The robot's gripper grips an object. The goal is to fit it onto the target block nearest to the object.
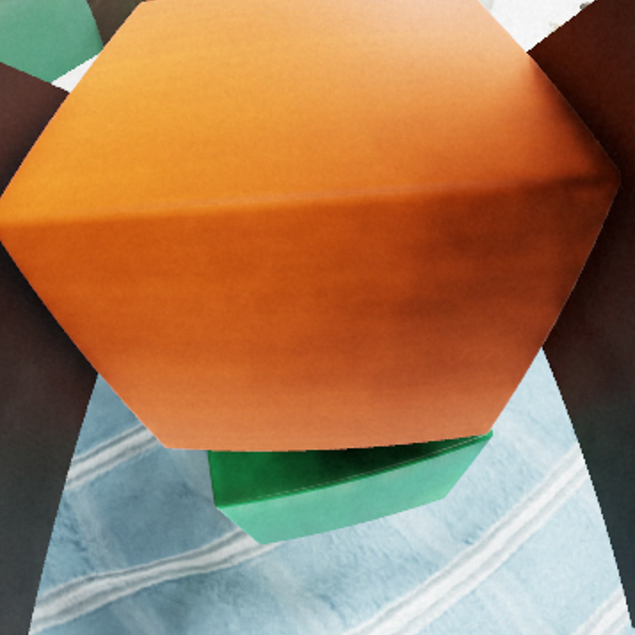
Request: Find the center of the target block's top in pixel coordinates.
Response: [325, 356]
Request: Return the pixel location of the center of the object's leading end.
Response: [321, 315]
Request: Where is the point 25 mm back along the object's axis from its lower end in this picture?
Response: [311, 212]
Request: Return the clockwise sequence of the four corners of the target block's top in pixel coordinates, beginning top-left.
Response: [188, 284], [403, 237], [497, 434], [211, 508]
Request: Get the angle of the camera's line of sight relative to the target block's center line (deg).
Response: 29.7
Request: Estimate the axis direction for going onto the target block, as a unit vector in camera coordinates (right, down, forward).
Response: [0.10, 0.74, 0.67]
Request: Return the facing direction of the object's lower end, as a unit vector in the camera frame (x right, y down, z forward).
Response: [0.10, 0.73, 0.67]
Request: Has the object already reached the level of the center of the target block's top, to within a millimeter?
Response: no
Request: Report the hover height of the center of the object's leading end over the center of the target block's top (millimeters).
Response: 11.1
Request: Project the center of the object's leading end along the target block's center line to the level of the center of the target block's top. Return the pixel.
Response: [324, 347]
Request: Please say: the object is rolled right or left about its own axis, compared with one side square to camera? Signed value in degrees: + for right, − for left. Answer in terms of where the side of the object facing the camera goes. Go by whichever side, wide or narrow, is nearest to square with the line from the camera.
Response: -2.8
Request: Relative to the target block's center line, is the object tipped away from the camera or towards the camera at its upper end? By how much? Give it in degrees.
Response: 0.1° towards
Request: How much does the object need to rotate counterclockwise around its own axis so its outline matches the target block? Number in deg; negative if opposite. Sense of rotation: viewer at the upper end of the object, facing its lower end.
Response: 12.0
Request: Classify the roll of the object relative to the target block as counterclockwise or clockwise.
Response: clockwise
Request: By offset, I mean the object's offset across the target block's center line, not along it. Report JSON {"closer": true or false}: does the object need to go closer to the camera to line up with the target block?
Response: {"closer": true}
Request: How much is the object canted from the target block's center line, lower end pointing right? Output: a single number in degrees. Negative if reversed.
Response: -0.1
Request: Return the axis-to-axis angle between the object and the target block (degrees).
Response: 0.1
